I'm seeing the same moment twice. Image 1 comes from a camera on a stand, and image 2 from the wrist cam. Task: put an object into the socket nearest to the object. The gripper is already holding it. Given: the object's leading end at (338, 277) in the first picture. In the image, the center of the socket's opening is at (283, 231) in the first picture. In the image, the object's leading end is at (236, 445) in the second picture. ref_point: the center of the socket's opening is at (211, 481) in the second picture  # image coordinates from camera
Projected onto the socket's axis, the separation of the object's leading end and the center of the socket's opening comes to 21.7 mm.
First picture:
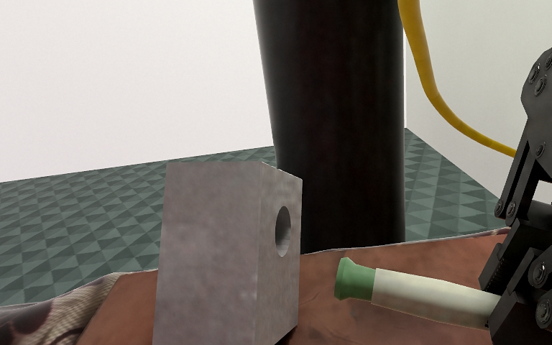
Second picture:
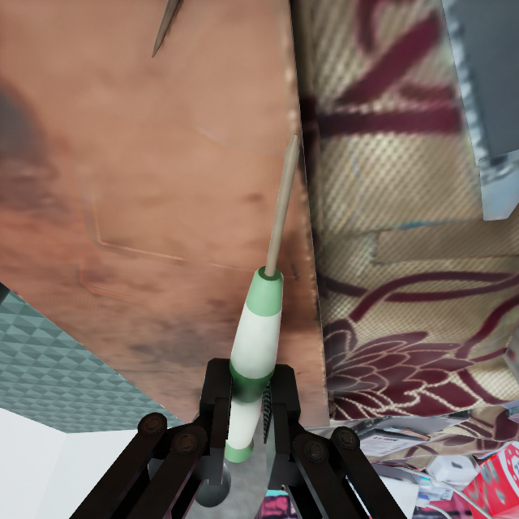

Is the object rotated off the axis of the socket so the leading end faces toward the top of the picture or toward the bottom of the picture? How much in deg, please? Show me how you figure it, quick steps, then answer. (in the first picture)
Leading end at (338, 277)
30 mm back along its center line: (430, 298)
If it were straight, that would be at (431, 286)
The difference has a component of 13.3 px toward the bottom of the picture
At about 3.25 px/mm, that's 13.3 / 3.25 = 4.1 mm
Its back end leans asin(4.1 / 30) = 8° that way, so its leading end points toward the top of the picture
Final answer: 8 degrees up
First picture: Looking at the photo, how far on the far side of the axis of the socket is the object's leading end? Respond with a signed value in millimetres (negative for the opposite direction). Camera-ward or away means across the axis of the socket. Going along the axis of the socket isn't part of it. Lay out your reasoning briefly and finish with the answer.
Leading end at (338, 277), socket at (283, 231)
Gap along the axis ≈ 21.7 mm
Pushed straight in, it lands at (279, 272)
Its miss has a component of 1.8 px nearer to the camera
Scale that way ≈ 0.85 px/mm
Offset = 1.8 / 0.85 = 2.1 mm
Final answer: -2.1
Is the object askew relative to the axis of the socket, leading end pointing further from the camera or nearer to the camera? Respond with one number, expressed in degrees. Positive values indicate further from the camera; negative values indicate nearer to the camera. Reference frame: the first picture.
-4
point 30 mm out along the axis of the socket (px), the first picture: (364, 235)
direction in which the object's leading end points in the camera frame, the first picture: [-0.94, -0.14, 0.30]
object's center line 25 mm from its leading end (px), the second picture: (241, 420)
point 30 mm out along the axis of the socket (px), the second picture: (210, 470)
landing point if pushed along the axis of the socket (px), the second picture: (234, 455)
